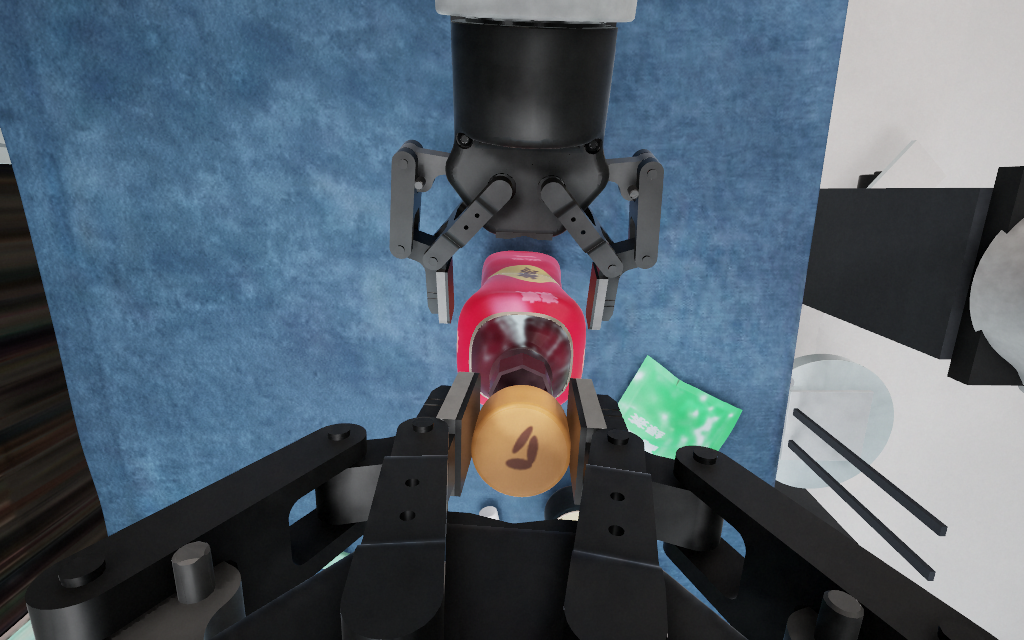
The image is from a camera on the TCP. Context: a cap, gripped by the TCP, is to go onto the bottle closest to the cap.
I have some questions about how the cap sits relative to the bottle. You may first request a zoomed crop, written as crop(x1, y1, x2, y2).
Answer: crop(410, 310, 610, 510)
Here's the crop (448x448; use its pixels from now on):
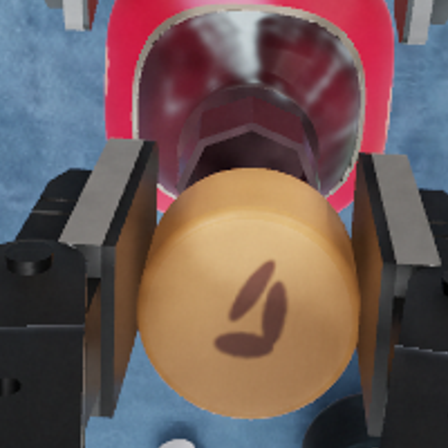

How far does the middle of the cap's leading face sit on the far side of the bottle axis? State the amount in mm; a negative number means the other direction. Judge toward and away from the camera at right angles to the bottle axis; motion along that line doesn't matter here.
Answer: -0.6

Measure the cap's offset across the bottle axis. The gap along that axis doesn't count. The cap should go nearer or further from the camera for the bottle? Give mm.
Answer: Further, 0.6 mm.

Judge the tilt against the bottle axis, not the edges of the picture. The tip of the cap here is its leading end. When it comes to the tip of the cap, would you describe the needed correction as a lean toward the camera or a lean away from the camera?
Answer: Toward

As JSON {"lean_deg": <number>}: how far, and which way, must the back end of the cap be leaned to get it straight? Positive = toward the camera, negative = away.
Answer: {"lean_deg": -6}

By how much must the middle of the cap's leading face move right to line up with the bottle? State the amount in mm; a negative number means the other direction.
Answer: -0.4

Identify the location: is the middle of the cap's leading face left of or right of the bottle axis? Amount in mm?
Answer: Right, 0.4 mm
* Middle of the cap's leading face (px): (251, 266)
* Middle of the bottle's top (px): (248, 190)
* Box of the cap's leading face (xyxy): [149, 167, 353, 362]
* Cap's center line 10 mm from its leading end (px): (249, 293)
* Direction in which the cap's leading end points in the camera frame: [0.04, -0.16, 0.99]
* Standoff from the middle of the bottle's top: 28.8 mm
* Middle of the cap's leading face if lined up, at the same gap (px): (248, 270)
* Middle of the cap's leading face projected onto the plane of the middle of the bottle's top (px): (250, 187)
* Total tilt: 6°
